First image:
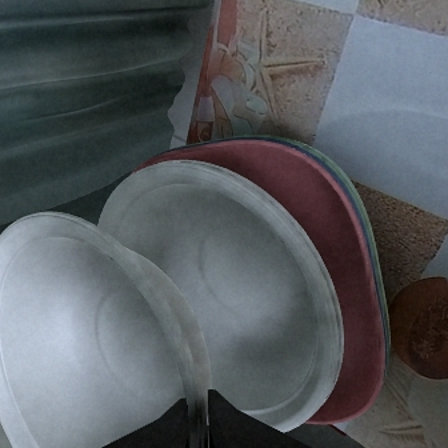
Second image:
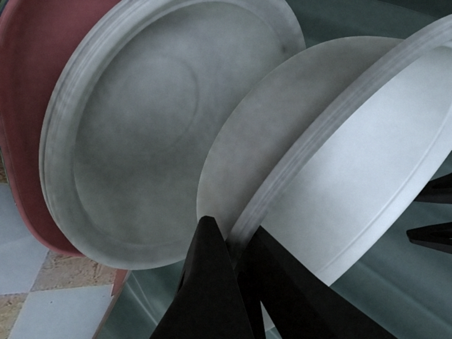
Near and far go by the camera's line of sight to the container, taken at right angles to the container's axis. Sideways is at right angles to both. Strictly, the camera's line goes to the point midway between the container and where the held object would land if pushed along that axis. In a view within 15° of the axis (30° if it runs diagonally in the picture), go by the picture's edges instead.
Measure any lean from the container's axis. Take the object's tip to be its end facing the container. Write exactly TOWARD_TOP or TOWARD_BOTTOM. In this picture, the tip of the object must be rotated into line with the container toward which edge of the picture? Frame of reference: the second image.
TOWARD_BOTTOM

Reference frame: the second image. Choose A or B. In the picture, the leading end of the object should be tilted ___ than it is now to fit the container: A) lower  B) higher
A

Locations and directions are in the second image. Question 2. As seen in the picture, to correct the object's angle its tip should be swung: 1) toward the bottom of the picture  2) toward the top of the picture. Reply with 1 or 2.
1

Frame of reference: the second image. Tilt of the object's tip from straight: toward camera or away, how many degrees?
Toward, 3°

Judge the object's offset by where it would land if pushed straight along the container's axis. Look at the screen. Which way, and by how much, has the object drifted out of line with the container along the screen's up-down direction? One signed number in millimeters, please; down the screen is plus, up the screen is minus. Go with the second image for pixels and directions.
-17.2 mm

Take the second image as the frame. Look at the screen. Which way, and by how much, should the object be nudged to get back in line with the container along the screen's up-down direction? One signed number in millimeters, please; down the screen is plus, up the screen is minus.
+17.2 mm

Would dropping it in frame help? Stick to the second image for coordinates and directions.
Yes

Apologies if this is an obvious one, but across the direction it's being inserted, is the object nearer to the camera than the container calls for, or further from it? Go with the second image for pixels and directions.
further

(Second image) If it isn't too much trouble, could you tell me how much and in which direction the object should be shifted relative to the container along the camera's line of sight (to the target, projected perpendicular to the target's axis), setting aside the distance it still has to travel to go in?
7.2 mm toward the camera
